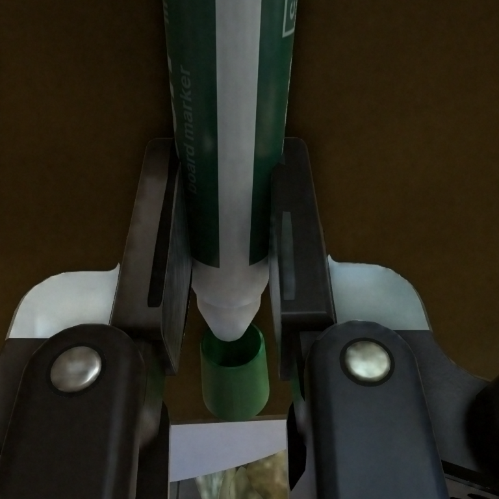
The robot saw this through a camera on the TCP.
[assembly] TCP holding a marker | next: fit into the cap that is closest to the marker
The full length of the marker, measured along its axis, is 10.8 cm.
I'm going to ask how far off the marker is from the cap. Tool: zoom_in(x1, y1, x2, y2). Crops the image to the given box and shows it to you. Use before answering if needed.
zoom_in(100, 140, 390, 430)
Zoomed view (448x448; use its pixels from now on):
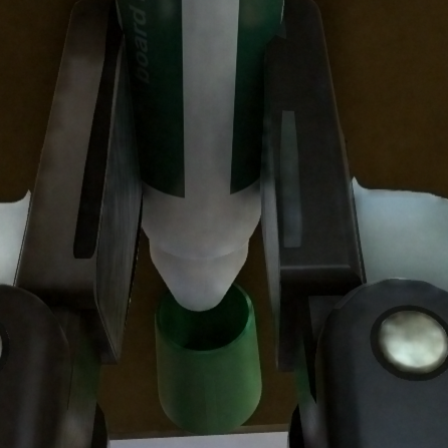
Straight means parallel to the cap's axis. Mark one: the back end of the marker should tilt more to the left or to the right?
left
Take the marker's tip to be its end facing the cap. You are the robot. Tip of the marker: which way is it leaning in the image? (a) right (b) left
b
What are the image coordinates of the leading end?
(198, 290)
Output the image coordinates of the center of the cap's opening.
(204, 312)
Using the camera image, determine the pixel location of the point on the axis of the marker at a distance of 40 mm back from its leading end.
(200, 74)
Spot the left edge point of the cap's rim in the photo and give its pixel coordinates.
(159, 316)
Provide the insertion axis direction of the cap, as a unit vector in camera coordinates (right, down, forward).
[0.02, 0.76, 0.66]
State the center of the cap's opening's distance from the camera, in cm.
10.7 cm
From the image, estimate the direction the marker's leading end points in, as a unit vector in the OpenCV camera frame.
[-0.04, 0.76, 0.65]
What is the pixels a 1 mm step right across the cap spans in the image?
6.1
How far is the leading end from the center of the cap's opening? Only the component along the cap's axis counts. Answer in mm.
5.4 mm
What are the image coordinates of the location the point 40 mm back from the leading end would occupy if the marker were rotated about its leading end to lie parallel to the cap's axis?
(180, 74)
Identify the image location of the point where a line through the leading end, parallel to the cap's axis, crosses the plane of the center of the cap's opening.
(200, 311)
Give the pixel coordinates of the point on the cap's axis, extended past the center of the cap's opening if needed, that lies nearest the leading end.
(202, 291)
